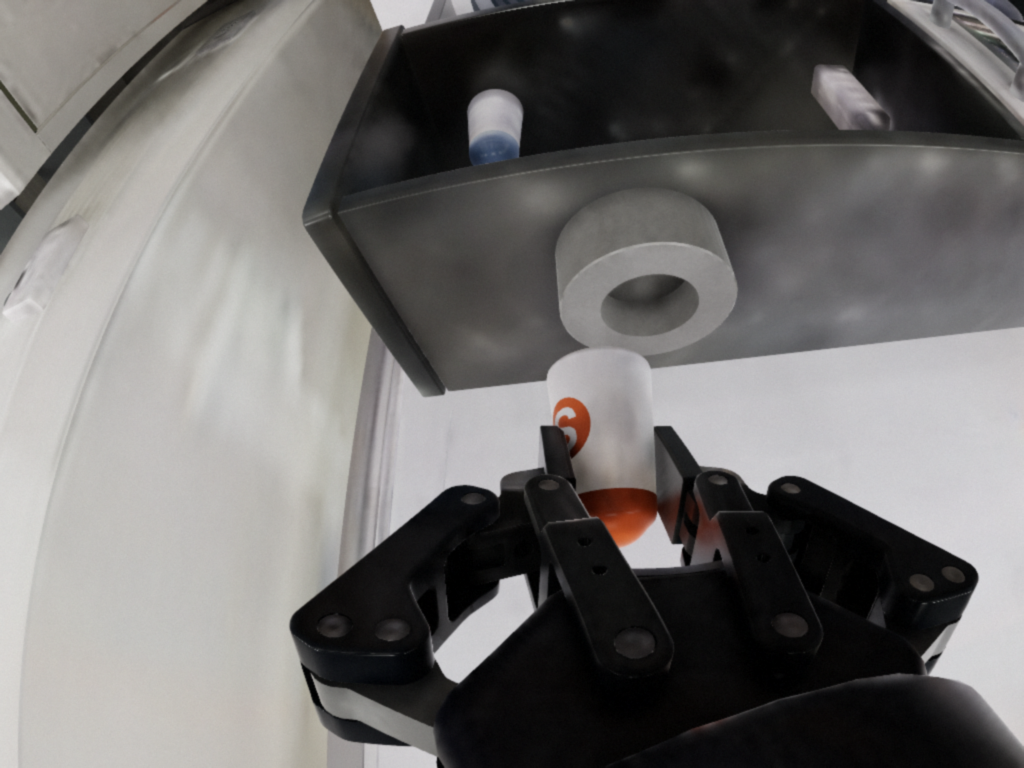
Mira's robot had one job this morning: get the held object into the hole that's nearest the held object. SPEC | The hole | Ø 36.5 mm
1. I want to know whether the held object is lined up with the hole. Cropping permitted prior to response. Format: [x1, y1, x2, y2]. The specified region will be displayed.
[460, 250, 870, 660]
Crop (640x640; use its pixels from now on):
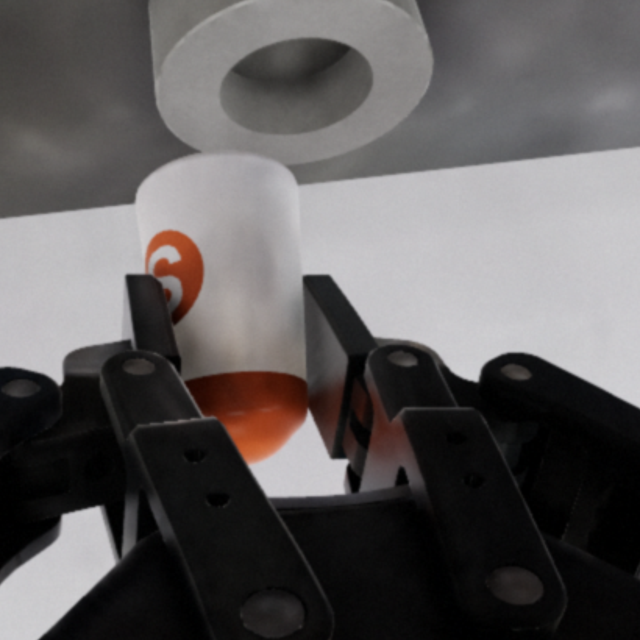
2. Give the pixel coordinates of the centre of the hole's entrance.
(296, 89)
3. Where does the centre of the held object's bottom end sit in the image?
(216, 190)
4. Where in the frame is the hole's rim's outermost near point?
(292, 38)
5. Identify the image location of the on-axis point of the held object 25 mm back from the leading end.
(226, 296)
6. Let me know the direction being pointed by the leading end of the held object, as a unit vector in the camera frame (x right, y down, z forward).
[-0.01, -0.88, 0.48]
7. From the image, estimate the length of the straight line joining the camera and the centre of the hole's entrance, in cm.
19.4 cm
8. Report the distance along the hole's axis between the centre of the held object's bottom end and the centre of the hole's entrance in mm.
23.6 mm
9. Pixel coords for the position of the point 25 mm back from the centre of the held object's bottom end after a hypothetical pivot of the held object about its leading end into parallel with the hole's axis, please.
(226, 295)
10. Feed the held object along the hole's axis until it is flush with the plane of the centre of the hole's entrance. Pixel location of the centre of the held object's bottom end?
(206, 104)
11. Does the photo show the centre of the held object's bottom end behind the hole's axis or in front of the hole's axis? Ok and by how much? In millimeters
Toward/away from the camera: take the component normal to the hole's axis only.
0.7 mm behind
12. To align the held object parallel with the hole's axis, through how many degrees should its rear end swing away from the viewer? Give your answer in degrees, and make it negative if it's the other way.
-1.1
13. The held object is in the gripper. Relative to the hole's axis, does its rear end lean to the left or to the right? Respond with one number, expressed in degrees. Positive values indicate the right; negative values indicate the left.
-0.1
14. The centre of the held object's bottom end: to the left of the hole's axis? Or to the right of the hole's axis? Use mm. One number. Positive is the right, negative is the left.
-21.4
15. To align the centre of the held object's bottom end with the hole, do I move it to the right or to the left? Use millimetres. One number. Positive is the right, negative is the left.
21.4
